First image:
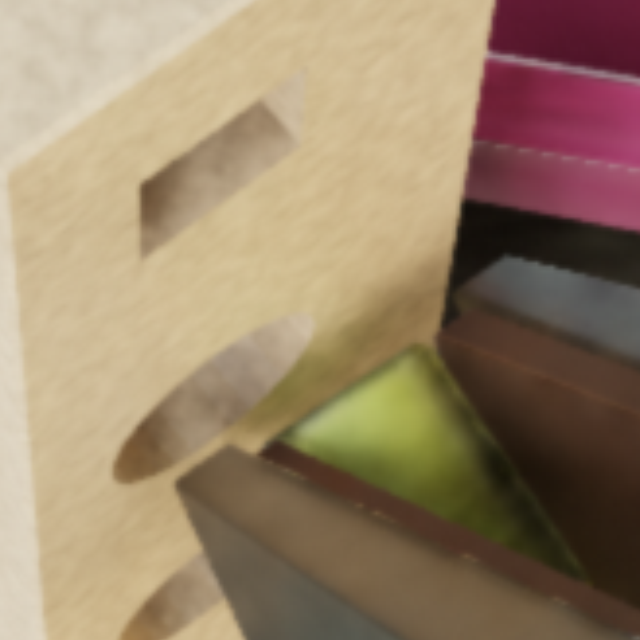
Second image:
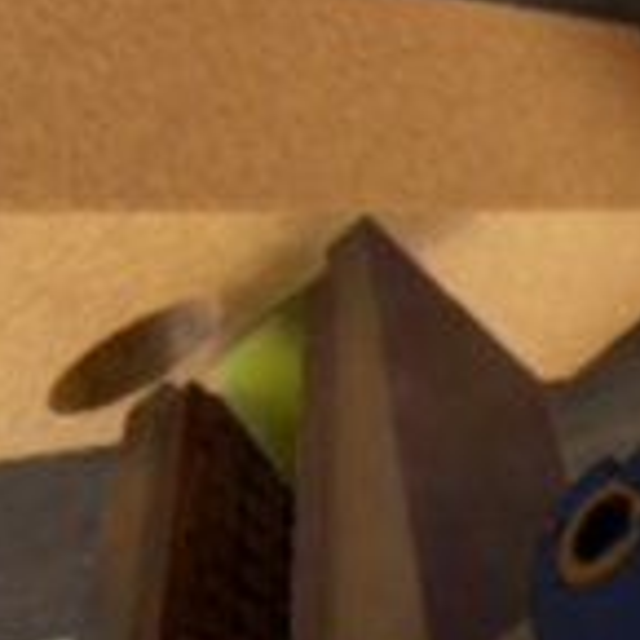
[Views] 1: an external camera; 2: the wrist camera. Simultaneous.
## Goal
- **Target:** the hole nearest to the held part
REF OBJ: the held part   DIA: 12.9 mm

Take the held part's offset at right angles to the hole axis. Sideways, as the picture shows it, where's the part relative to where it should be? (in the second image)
Too far right
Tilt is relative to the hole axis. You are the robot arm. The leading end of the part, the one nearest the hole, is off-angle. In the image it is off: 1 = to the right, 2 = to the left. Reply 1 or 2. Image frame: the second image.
2
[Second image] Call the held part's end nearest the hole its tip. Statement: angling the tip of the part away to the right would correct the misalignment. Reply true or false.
true
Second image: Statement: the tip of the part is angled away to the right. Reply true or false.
false
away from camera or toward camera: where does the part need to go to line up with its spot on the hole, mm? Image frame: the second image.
toward camera, 1.8 mm
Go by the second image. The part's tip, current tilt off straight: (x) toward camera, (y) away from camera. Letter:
x
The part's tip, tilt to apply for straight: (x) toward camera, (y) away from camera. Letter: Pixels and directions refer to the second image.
y
